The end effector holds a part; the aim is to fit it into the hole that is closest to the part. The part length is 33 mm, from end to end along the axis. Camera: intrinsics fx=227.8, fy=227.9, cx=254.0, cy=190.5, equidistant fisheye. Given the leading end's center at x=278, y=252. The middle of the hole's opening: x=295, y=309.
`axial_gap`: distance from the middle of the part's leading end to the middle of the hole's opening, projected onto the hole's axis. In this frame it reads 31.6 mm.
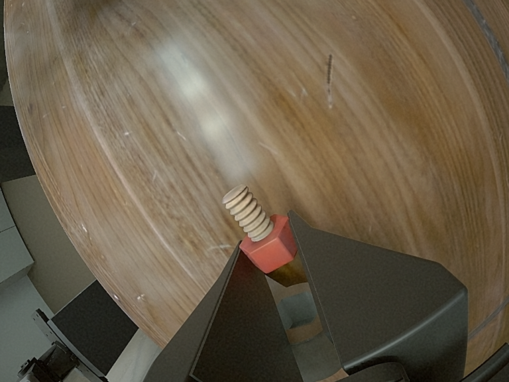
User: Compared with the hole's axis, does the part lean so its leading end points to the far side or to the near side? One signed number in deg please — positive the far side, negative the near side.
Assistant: 4
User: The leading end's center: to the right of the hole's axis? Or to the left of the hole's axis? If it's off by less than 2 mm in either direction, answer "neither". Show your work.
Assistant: Leading end at x=278, y=252, hole at x=295, y=309
Gap along the axis ≈ 31.6 mm
Pushed straight in, it lands at x=300, y=304
Its miss has a component of 6.4 px right
Scale that way ≈ 2.06 px/mm
Offset = 6.4 / 2.06 = 3.1 mm
Answer: Right
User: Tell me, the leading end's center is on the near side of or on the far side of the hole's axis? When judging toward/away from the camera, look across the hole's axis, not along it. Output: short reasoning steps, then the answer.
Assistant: Leading end at x=278, y=252, hole at x=295, y=309
Gap along the axis ≈ 31.6 mm
Pushed straight in, it lands at x=300, y=304
Its miss has a component of 3.4 px to the far side
Scale that way ≈ 1.28 px/mm
Offset = 3.4 / 1.28 = 2.7 mm
Answer: Far side
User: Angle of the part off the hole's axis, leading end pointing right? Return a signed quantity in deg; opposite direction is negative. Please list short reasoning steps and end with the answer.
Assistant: Leading end at x=278, y=252
30 mm back along its center line: x=237, y=198
If it were straight, that would be at x=252, y=189
The difference has a component of 17.2 px left
At about 2.54 px/mm, that's 17.2 / 2.54 = 6.8 mm
Its tail end leans asin(6.8 / 30) = 13° that way, so its leading end points right
Answer: 13
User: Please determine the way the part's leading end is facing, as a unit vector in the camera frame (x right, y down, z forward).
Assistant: [0.57, 0.79, 0.24]
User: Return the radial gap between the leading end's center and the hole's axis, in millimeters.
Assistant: 4.1
